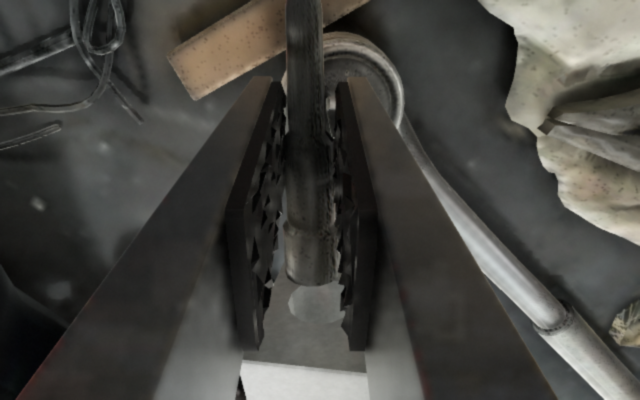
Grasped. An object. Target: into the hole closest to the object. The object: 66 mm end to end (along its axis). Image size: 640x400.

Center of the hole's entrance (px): (322, 300)
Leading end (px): (312, 270)
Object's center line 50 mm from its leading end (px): (305, 64)
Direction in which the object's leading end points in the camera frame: [0.02, 0.89, 0.46]
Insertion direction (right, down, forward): [0.09, 0.89, 0.46]
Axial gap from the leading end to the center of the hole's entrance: 14.2 mm
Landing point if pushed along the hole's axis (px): (317, 313)
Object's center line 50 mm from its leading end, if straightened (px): (287, 65)
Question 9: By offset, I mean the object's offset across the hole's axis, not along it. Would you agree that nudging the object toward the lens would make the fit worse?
Yes
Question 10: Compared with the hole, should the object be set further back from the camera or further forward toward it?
Further back
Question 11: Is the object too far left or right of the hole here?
left
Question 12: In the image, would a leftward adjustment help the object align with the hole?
No
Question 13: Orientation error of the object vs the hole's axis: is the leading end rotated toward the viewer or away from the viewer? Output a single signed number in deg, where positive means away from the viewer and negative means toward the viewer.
1
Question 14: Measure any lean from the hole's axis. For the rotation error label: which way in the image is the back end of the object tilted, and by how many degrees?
Right, 4°
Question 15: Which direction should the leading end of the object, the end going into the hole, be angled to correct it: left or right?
right
